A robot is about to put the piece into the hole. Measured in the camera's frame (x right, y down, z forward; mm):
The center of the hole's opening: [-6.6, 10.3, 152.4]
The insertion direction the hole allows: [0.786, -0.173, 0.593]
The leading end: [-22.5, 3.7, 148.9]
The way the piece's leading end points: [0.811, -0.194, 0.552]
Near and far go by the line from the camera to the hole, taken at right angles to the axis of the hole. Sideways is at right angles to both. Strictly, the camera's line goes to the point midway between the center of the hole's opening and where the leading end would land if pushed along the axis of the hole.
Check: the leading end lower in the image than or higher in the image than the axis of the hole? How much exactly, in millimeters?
10 mm higher

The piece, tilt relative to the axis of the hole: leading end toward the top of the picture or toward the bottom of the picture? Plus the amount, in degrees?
1 degree up

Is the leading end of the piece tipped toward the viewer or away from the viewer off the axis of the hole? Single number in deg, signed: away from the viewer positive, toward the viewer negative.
-3

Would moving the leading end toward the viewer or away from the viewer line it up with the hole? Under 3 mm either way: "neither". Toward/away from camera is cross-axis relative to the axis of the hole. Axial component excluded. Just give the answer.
toward
